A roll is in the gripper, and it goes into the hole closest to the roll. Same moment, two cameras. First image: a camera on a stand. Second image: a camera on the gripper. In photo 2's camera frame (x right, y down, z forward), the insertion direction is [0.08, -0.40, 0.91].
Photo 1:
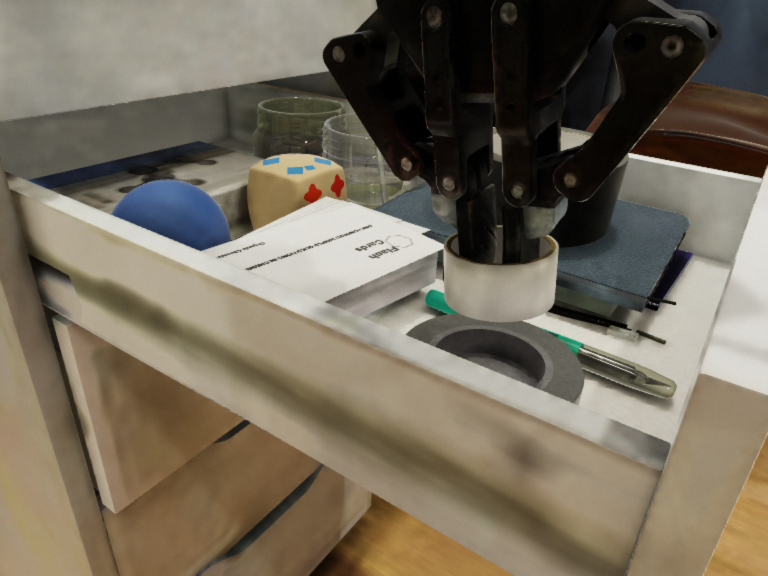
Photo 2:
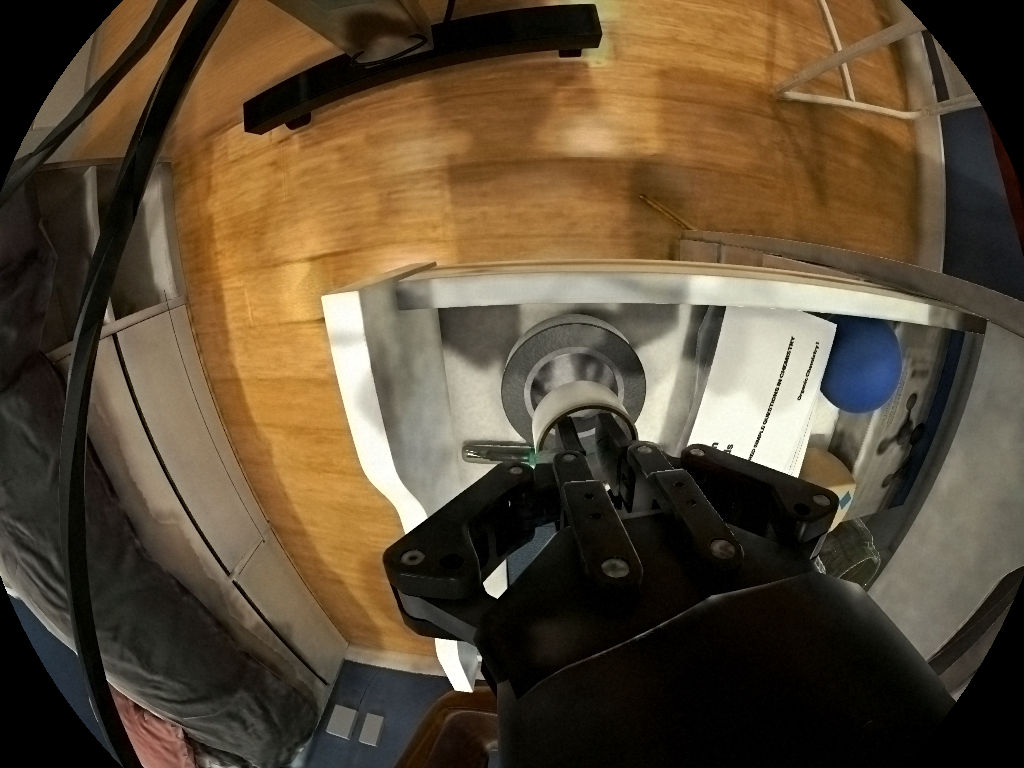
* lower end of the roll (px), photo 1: [498, 296]
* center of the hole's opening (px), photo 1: [488, 358]
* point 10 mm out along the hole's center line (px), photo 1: [491, 339]
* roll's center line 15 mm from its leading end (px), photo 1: [499, 262]
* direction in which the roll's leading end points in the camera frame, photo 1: [0.05, 0.90, 0.43]
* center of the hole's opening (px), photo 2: [574, 395]
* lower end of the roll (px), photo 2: [578, 424]
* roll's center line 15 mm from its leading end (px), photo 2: [584, 440]
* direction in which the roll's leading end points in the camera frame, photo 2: [-0.02, -0.39, 0.92]
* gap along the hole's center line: 31.1 mm
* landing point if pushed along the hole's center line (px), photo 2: [574, 396]
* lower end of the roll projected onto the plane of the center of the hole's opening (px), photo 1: [489, 357]

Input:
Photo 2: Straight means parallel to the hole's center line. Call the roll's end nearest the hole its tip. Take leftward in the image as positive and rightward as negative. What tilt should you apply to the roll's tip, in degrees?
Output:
-6°

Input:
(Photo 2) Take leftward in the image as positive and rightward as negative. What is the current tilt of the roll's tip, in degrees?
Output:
6°
